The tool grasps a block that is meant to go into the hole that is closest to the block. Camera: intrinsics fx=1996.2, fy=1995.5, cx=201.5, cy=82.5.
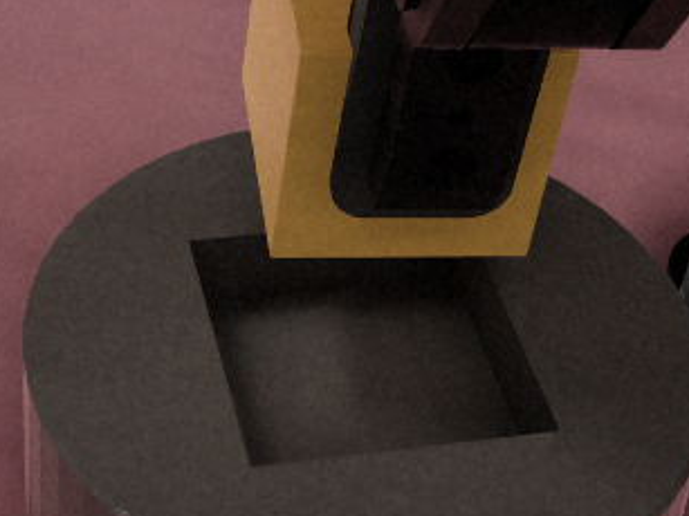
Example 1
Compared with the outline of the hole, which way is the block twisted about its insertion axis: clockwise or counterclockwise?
It's twisted clockwise.
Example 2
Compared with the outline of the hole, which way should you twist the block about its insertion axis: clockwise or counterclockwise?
Twist it counterclockwise.
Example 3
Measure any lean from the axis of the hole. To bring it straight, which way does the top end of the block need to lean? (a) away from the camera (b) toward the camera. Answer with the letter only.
a
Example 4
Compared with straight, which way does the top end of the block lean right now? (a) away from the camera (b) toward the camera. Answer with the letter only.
b
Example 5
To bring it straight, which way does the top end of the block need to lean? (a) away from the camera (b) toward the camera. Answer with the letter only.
a
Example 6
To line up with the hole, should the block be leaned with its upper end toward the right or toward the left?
Its upper end should be leaned toward the left.
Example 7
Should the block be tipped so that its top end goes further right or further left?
left
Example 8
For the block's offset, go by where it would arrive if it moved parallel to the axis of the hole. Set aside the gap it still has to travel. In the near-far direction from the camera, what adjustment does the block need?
Move it nearer the camera.
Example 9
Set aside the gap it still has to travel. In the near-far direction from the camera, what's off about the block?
It's too far from the camera.
